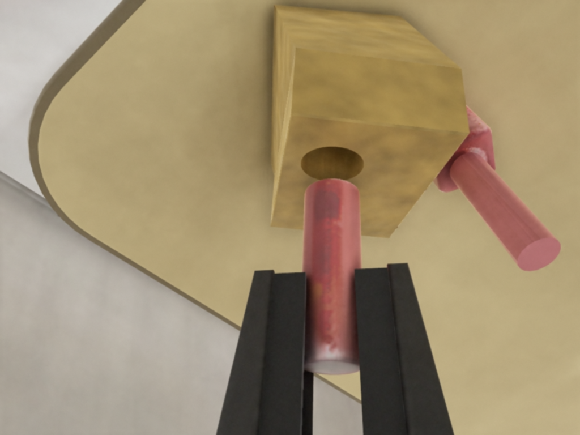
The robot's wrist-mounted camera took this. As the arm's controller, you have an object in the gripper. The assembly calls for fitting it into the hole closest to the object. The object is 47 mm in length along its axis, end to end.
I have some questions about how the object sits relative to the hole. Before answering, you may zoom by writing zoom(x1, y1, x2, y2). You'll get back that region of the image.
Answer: zoom(140, 75, 500, 435)
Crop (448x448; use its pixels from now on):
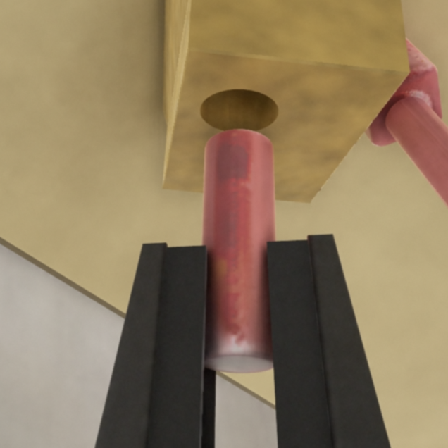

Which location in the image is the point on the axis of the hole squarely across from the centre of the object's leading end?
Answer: (238, 140)

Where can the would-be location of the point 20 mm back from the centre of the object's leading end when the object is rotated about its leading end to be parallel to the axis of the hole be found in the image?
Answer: (237, 230)

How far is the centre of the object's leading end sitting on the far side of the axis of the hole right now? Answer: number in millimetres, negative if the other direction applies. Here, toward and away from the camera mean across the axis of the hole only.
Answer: +1.7

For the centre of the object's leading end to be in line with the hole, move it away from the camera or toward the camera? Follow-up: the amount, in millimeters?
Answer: 1.7 mm toward

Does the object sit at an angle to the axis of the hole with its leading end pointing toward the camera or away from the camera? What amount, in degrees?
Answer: 5 degrees away

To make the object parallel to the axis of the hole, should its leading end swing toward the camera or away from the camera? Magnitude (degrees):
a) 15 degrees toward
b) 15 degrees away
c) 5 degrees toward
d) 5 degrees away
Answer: c

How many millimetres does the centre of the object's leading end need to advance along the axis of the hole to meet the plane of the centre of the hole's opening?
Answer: 7.2 mm

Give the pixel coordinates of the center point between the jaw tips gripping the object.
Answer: (240, 286)

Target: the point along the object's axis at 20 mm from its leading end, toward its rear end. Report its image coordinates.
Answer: (239, 227)

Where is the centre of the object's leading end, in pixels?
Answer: (238, 144)

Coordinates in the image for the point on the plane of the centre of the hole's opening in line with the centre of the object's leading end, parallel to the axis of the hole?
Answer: (239, 116)

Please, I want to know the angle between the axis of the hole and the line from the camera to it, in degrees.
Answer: 58

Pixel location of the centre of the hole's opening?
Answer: (239, 112)
